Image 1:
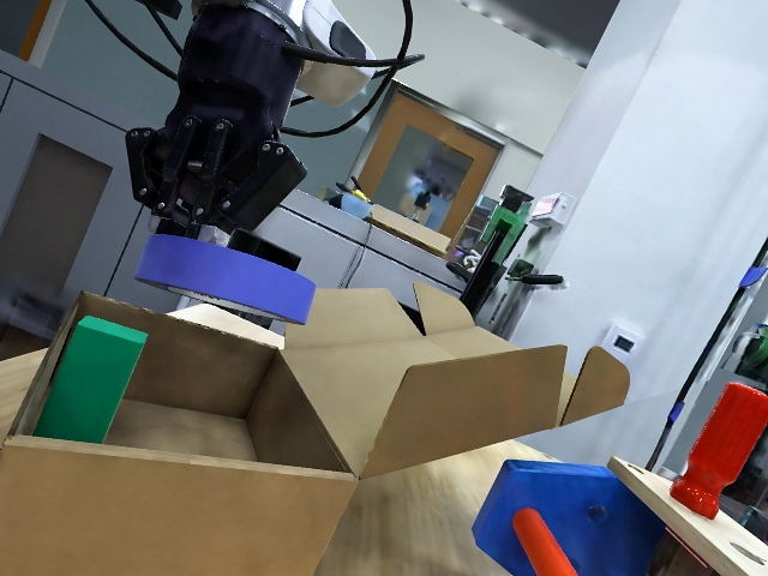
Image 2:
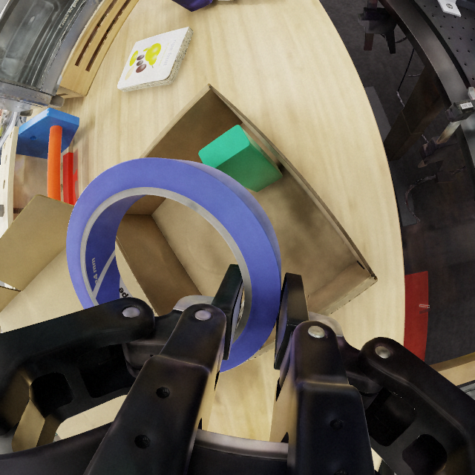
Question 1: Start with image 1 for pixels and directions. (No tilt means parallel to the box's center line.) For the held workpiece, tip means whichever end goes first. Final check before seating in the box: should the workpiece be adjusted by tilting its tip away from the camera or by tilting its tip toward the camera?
It should be adjusted by tilting its tip 17° away from the camera.
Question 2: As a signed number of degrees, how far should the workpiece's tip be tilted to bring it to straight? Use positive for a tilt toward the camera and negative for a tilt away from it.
-17°
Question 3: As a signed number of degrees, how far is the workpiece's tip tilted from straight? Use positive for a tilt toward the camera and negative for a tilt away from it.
+17°
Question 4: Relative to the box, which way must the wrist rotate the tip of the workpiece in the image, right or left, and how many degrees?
Left, 5 degrees
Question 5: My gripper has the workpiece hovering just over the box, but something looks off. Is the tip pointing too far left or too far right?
Too far right.
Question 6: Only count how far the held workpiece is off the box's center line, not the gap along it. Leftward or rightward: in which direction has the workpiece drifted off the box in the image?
Leftward
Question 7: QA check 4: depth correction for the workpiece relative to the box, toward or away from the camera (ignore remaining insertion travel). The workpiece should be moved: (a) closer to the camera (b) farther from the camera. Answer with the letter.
a
